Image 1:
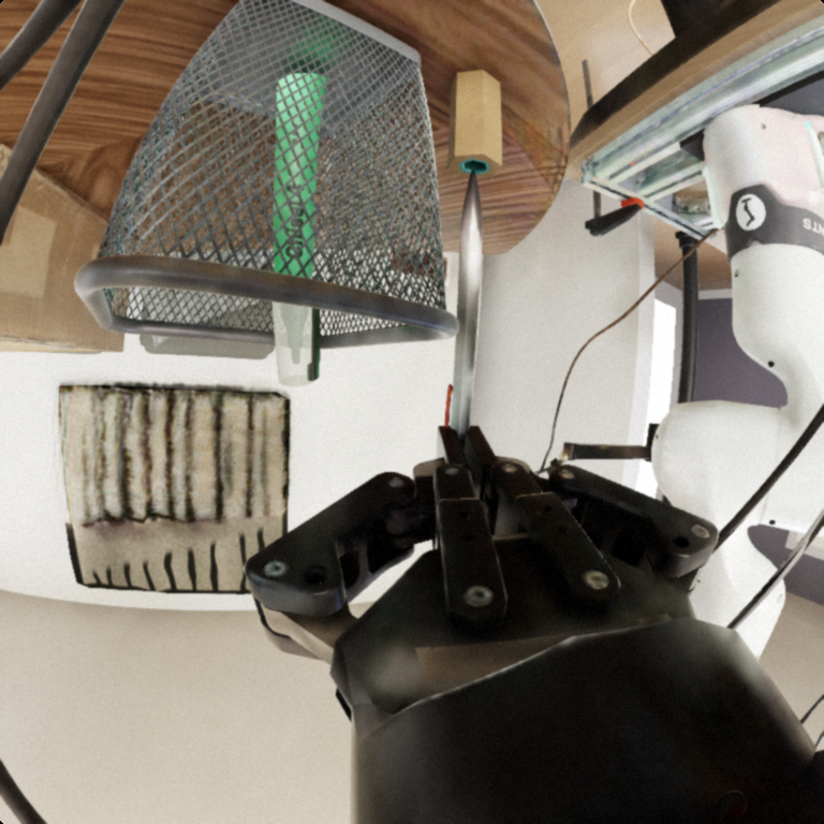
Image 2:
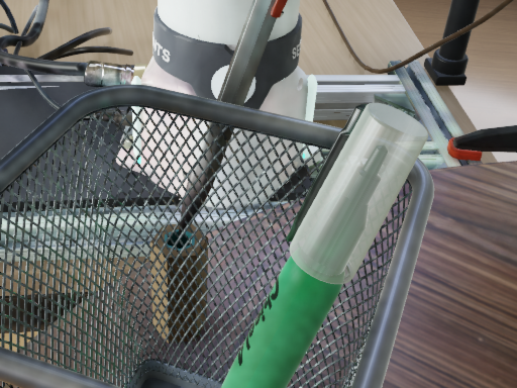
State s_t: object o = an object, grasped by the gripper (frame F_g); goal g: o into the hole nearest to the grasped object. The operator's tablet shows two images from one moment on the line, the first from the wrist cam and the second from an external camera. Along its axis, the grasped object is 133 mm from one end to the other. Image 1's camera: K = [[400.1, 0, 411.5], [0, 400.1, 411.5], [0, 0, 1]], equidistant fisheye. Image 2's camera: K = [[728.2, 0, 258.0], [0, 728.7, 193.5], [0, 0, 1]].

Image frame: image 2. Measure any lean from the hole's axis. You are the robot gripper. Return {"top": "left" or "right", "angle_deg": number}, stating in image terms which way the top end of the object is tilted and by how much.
{"top": "right", "angle_deg": 18}
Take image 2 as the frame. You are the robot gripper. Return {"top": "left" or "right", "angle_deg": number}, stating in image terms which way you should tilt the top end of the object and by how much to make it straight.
{"top": "left", "angle_deg": 18}
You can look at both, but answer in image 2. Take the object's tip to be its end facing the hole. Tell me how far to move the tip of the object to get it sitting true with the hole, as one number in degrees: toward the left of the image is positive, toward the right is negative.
-18°
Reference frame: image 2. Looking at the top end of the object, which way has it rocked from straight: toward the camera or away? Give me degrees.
Away from the camera, 7°
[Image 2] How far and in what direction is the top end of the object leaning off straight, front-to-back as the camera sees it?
7° away from the camera
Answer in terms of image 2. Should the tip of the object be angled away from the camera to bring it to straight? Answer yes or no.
yes
